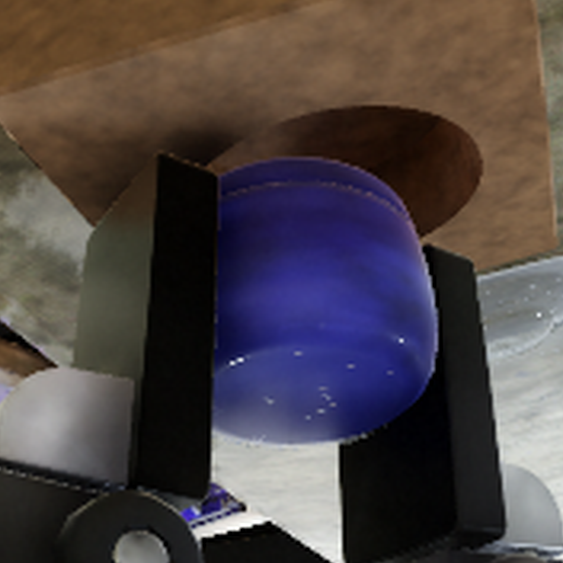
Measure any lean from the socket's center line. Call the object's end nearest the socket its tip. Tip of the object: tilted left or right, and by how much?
Right by 3°
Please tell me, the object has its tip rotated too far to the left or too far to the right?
Too far to the right.
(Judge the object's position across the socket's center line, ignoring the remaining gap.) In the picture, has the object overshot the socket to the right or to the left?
It has overshot to the left.
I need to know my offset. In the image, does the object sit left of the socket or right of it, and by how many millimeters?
Left of it, 6.8 mm
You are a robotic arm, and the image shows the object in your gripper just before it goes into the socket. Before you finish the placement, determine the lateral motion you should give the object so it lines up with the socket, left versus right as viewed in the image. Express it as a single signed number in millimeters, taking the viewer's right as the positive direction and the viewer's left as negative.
+6.8 mm
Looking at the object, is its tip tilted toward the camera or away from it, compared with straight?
away
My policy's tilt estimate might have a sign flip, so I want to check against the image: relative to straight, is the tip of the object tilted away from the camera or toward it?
The tip is tilted away from the camera.
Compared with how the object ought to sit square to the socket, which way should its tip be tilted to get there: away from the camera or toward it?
Toward it
